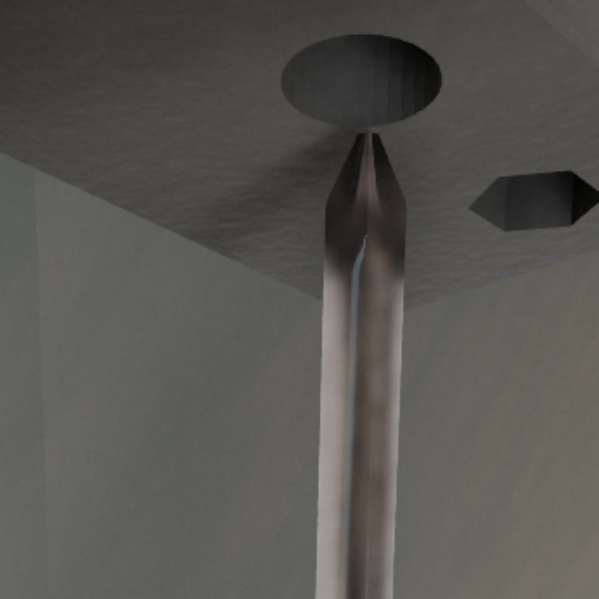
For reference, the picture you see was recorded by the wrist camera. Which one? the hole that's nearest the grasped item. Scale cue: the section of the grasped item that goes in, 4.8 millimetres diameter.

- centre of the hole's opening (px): (361, 83)
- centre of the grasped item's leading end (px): (368, 134)
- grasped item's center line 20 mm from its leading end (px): (357, 499)
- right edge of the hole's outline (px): (442, 83)
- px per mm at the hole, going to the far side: 10.1
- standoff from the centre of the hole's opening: 1.2 mm
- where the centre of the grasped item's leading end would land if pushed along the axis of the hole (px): (369, 110)
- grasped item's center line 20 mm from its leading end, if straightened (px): (357, 501)
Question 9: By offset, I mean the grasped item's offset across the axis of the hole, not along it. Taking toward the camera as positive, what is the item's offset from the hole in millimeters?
-2.7 mm
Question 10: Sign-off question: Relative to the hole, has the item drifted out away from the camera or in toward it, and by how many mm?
Out away from the camera, 2.7 mm
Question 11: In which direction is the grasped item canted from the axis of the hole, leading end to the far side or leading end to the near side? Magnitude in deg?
far side, 1°
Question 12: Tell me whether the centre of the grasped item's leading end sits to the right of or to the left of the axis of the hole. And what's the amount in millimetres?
right, 0.5 mm
